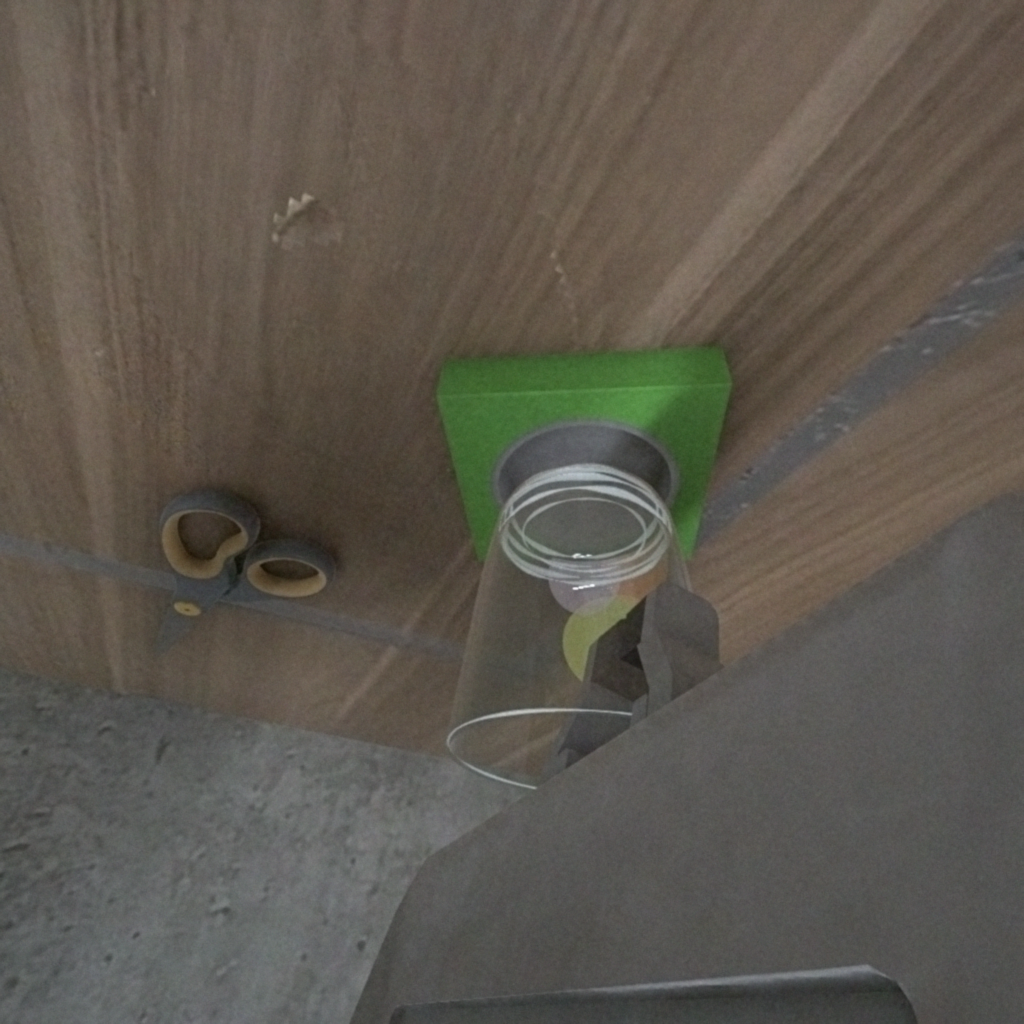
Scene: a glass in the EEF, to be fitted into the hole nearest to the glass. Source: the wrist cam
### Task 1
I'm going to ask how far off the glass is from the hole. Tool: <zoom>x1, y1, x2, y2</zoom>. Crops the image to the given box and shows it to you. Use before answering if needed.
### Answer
<zoom>330, 290, 810, 770</zoom>
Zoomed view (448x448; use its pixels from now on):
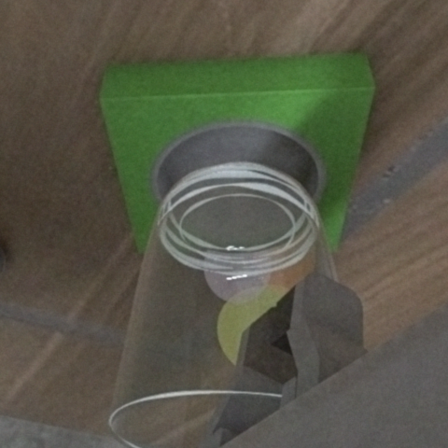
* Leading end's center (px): (236, 207)
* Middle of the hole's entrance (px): (236, 185)
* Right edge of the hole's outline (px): (318, 183)
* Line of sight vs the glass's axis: 51.3°
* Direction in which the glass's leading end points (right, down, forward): [0.08, -0.78, 0.62]
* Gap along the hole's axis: 10.1 mm
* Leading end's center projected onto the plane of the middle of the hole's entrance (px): (236, 188)
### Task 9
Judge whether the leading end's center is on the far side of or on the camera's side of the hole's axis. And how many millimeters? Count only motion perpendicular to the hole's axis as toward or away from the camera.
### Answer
1.7 mm to the far side
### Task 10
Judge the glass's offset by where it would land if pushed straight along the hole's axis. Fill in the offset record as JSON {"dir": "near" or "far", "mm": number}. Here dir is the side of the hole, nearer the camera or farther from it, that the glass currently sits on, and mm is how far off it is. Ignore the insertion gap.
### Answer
{"dir": "far", "mm": 1.7}
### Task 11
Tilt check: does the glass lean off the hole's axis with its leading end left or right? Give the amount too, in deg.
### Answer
1.1° right
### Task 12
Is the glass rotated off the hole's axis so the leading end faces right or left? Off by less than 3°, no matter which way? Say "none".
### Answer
none
